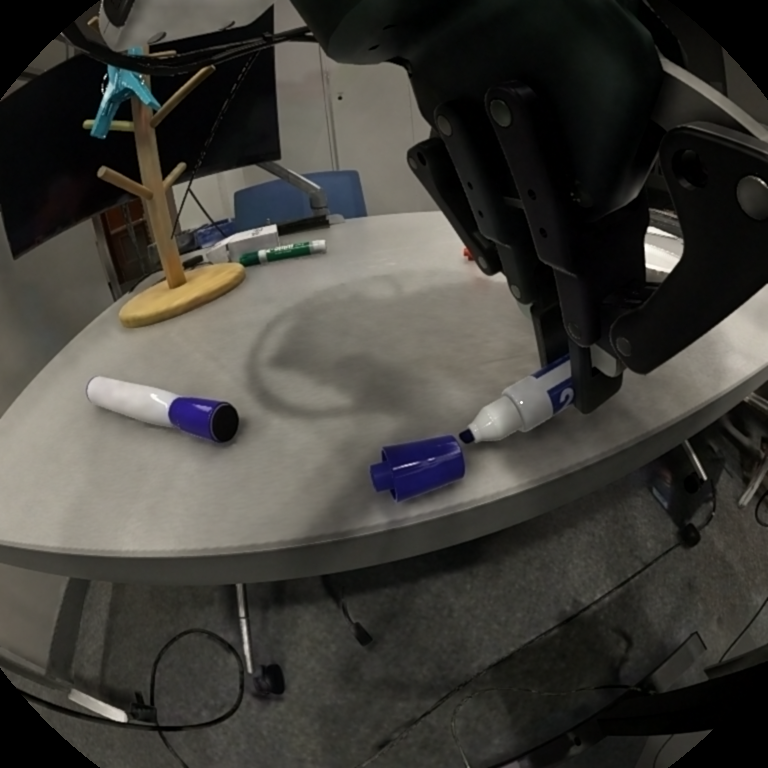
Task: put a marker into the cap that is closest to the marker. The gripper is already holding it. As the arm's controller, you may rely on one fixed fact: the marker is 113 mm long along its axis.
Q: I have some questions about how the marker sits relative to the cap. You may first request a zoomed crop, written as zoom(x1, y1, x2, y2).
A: zoom(380, 360, 530, 510)
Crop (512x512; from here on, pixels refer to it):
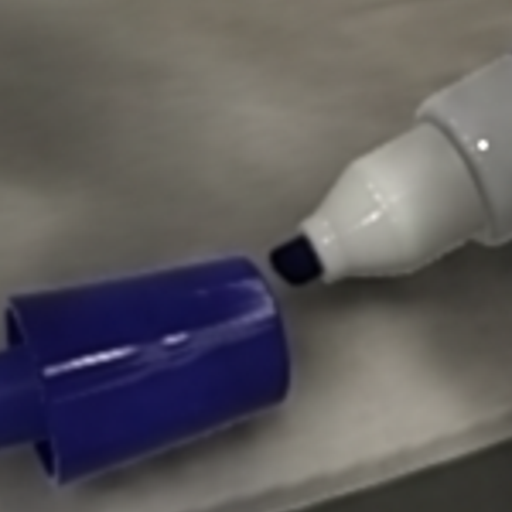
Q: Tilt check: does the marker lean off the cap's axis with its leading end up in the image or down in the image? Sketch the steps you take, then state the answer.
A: Leading end at (272, 271)
20 mm back along its center line: (439, 181)
If it were straight, that would be at (437, 221)
The difference has a component of 35.8 px up in the image
At about 9.38 px/mm, that's 35.8 / 9.38 = 3.8 mm
Its back end leans asin(3.8 / 20) = 11° that way, so its leading end points down in the image
=> down
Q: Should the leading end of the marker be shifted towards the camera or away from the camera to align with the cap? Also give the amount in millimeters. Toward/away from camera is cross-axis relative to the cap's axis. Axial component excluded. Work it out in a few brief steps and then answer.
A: Leading end at (272, 271), cap at (257, 329)
Gap along the axis ≈ 4.6 mm
Pushed straight in, it lands at (231, 282)
Its miss has a component of 12.7 px away from the camera
Scale that way ≈ 3.2 px/mm
Offset = 12.7 / 3.2 = 4.0 mm
=> towards, 4.0 mm
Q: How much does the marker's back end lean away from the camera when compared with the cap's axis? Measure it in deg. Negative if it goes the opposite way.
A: -14
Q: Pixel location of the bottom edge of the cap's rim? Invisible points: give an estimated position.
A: (275, 396)
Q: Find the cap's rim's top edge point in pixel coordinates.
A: (238, 263)
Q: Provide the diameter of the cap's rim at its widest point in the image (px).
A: 137 px
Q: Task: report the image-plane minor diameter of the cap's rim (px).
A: 45 px
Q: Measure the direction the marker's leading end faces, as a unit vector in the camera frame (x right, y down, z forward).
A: [-0.90, 0.44, 0.02]
